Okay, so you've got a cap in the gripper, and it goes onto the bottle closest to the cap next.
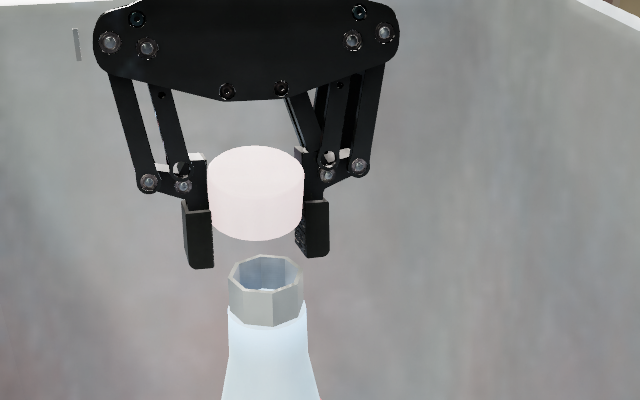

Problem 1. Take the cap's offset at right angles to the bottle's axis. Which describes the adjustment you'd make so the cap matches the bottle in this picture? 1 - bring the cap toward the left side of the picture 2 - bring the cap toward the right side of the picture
2

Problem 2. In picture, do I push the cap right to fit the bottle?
Yes

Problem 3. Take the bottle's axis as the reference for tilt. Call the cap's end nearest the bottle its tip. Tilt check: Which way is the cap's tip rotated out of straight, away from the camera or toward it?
The tip is rotated 9° away from the camera.

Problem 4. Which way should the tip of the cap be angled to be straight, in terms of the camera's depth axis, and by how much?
Toward the camera, 9°

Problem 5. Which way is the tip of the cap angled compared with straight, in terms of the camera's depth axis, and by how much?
Away from the camera, 9°

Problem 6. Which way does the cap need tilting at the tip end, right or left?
Right

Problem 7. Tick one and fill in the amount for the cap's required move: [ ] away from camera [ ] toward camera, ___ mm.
Toward camera, 3.4 mm

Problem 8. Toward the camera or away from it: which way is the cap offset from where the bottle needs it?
Away
